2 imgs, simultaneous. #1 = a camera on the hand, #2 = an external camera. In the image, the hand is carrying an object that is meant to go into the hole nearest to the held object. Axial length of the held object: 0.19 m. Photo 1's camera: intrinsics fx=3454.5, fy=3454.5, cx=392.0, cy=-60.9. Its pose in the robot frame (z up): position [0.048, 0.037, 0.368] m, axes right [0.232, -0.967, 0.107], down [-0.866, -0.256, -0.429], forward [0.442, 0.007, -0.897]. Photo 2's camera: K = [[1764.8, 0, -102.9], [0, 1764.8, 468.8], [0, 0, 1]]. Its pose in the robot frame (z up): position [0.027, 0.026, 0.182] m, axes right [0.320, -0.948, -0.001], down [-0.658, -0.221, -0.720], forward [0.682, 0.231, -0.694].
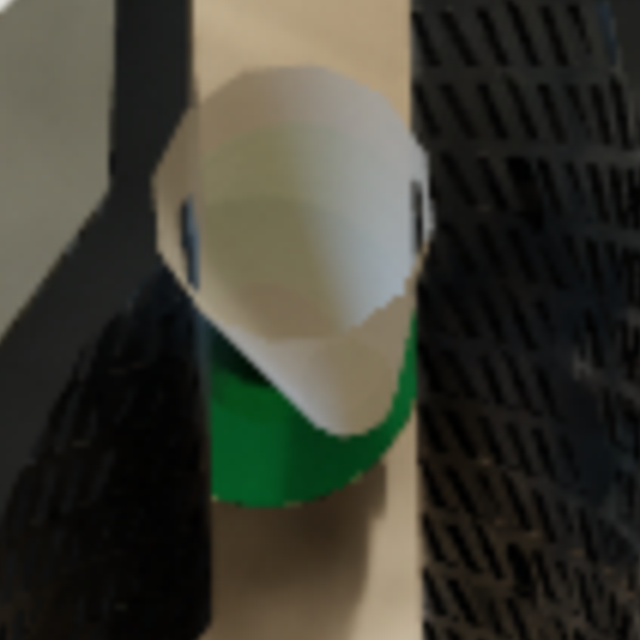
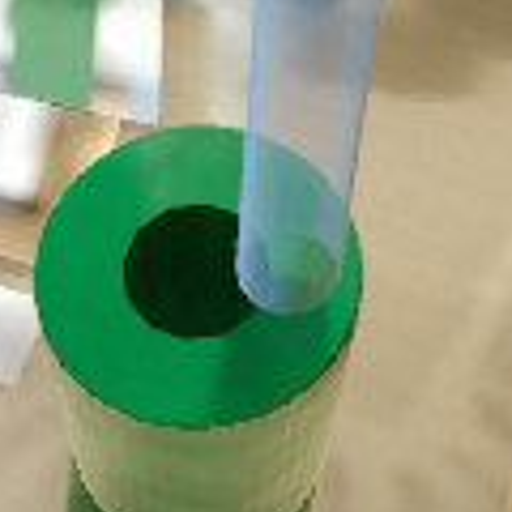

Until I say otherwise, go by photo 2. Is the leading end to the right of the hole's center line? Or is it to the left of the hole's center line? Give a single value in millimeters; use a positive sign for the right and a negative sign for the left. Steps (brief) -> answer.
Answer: Leading end at (287, 272), hole at (195, 270)
Gap along the axis ≈ 3.9 mm
Pushed straight in, it lands at (285, 291)
Its miss has a component of 90.7 px to the right
Scale that way ≈ 12.66 px/mm
Offset = 90.7 / 12.66 = 7.2 mm
=> 7.2
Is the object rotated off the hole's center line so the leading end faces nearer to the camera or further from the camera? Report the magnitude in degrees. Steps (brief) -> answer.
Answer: Leading end at (287, 272)
20 mm back along its center line: (307, 99)
If it were straight, that would be at (300, 161)
The difference has a component of 65.5 px further from the camera
At about 13.51 px/mm, that's 65.5 / 13.51 = 4.8 mm
Its rear end leans asin(4.8 / 20) = 14° that way, so its leading end points nearer to the camera
=> 14° nearer
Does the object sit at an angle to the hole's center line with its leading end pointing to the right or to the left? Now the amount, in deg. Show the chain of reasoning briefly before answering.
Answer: Leading end at (287, 272)
20 mm back along its center line: (307, 99)
If it were straight, that would be at (300, 161)
The difference has a component of 5.1 px to the right
At about 15.16 px/mm, that's 5.1 / 15.16 = 0.3 mm
Its rear end leans asin(0.3 / 20) = 1° that way, so its leading end points to the left
=> 1° left
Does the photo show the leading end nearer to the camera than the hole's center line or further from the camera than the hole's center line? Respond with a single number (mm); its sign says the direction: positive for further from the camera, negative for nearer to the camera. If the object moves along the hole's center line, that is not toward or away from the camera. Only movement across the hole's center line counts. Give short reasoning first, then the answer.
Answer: Photo 2: leading end at (287, 272), hole at (195, 270)
Photo 1: leading end at (347, 388), hole at (264, 353)
Let g be the gap along the axis, d the offset away from photo 2's camera, and s the offset to the right in photo 2
s ≈ 7.2 mm
In photo 2 it looks -0.4 mm out along the axis: 0.37 g + 0.93 d - 0.06 s = -0.4
In photo 1 it looks 0.7 mm out along the axis: 0.21 g - 0.95 d - 0.23 s = 0.7
Solving: g = 4.1 mm, d = -1.6 mm
=> -1.6
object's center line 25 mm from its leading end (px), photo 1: (344, 379)
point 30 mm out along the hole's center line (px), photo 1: (238, 435)
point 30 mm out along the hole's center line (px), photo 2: (192, 96)
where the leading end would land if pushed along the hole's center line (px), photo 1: (349, 378)
